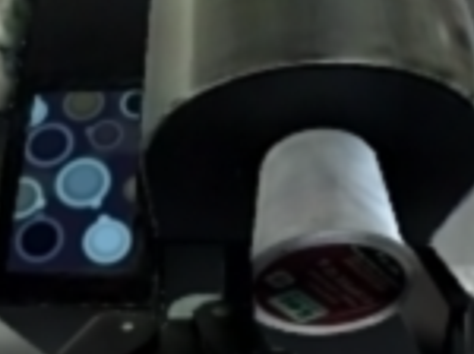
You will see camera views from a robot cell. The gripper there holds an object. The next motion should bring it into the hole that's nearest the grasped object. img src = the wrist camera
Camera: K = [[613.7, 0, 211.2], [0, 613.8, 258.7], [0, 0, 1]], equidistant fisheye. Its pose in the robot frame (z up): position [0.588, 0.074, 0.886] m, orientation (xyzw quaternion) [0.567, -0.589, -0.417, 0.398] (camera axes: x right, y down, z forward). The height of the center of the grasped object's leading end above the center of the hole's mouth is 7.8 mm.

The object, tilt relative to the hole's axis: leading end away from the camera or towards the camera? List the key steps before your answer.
If it were straight, the object would be seen about 62° from end-on
It's seen about 46° from end-on
Its tail end leans 62 - 46 = 16° towards the camera, so its leading end points away from the camera
Answer: away

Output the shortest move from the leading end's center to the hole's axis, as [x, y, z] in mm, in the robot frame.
[-18.2, -2.5, 0.0]

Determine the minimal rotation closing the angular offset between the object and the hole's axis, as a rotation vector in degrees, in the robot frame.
[1, -16, 0]

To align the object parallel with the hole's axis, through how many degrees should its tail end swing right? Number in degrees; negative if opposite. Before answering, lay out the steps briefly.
Leading end at x=318, y=167
30 mm back along its center line: x=325, y=244
If it were straight, that would be at x=324, y=257
The difference has a component of 2.1 px right
At about 3.46 px/mm, that's 2.1 / 3.46 = 0.6 mm
Its tail end leans asin(0.6 / 30) = 1° that way, so its leading end points left
Answer: -1

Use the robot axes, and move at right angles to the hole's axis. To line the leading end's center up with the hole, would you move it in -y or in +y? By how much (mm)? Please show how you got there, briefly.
Move right ≈ -0.3 mm, along [0.15, -0.99, 0.00]
Move away from the camera ≈ 18.4 mm, along [-0.99, -0.15, 0.00]
y: -0.3 × -0.99 + 18.4 × -0.15 = -2.5 mm
Answer: 2.5 mm -y
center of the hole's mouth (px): x=317, y=172
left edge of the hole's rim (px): x=237, y=178
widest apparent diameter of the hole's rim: 161 px
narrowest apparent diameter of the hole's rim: 75 px
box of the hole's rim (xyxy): [237, 130, 397, 205]
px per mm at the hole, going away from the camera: 1.3
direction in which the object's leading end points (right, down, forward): [0.04, -0.82, 0.58]
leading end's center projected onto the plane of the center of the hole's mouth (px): x=316, y=145
